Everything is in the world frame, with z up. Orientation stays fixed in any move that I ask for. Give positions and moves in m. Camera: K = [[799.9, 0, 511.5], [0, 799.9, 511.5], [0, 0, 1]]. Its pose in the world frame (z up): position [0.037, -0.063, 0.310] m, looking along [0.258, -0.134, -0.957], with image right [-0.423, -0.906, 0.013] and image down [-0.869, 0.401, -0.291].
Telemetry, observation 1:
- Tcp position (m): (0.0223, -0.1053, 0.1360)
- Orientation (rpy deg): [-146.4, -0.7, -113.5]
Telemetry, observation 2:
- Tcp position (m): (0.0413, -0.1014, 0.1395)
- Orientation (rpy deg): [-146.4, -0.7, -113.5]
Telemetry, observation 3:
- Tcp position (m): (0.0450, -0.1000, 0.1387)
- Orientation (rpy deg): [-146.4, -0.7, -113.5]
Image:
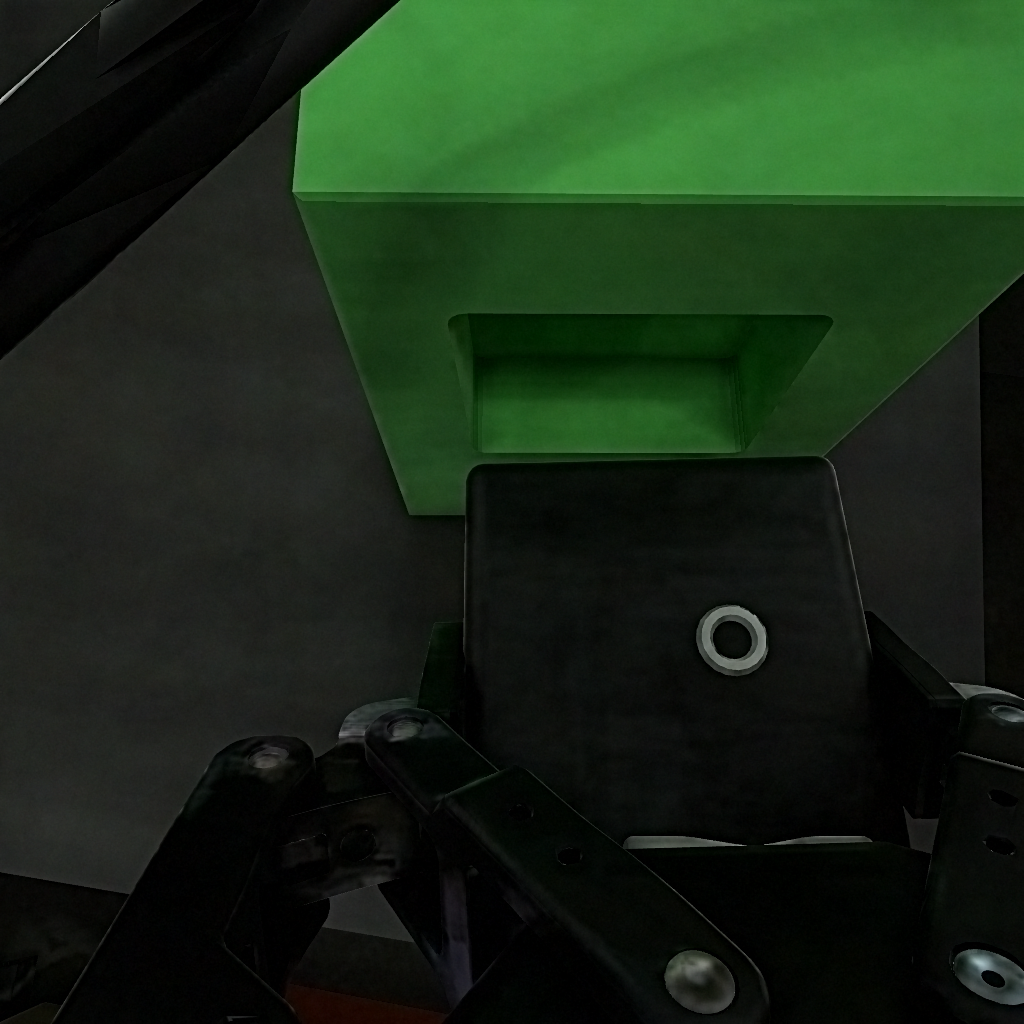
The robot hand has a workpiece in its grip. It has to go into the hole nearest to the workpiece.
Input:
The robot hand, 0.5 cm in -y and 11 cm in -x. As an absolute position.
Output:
(-0.0650, -0.1050, 0.1387)
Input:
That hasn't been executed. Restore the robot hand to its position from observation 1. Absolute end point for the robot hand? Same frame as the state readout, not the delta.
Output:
(0.0223, -0.1053, 0.1360)
